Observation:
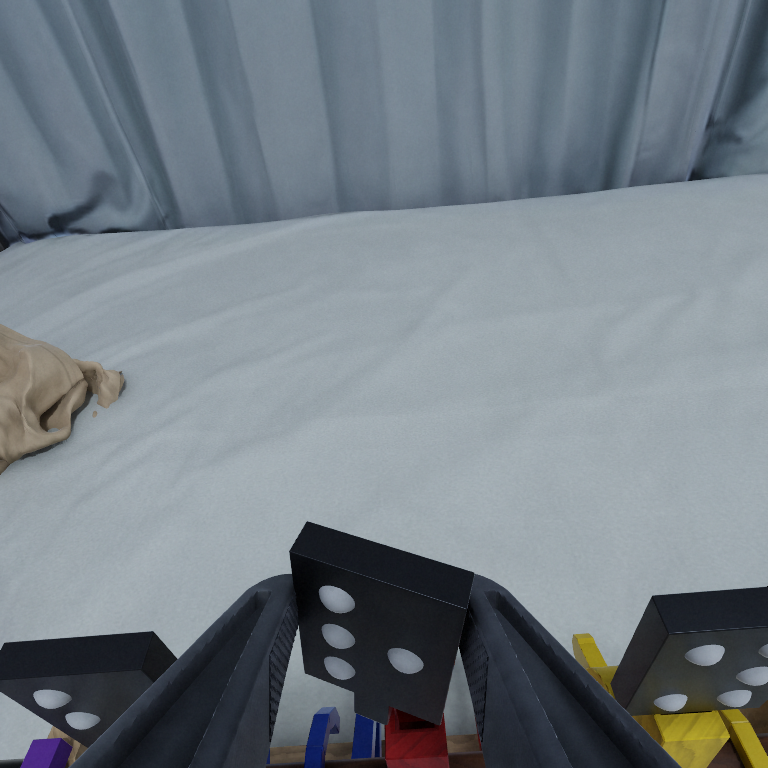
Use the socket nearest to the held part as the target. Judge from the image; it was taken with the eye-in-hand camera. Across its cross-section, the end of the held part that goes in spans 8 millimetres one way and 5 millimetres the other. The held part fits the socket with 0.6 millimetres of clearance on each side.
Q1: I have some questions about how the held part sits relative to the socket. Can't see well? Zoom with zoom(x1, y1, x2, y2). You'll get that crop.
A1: zoom(280, 588, 460, 768)
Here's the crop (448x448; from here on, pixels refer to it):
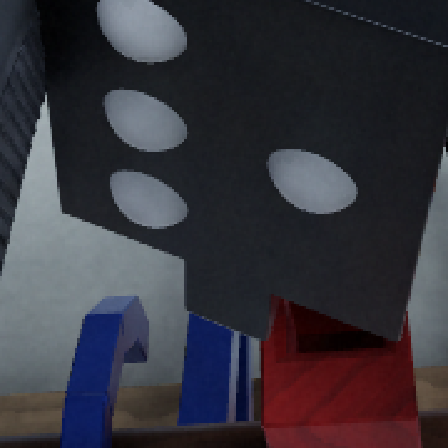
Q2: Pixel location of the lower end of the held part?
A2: (233, 311)
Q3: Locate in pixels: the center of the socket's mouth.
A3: (332, 309)
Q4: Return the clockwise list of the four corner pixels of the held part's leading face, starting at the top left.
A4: (206, 274), (276, 302), (262, 348), (190, 319)
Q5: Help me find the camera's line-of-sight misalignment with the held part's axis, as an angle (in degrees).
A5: 21.4
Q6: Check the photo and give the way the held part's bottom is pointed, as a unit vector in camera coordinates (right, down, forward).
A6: [-0.03, 0.81, 0.58]
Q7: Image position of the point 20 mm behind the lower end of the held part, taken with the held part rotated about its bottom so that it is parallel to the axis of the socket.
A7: (204, 211)
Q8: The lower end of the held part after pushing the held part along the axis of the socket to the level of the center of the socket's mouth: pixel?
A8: (239, 329)
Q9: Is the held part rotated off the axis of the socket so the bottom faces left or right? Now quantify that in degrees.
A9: 8.1° left
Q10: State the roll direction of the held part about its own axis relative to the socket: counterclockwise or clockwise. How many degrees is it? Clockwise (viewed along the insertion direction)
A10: 19.8° clockwise
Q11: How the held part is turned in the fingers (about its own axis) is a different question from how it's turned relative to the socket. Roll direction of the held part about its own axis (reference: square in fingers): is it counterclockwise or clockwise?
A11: clockwise
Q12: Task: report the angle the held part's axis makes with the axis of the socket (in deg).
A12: 8.2
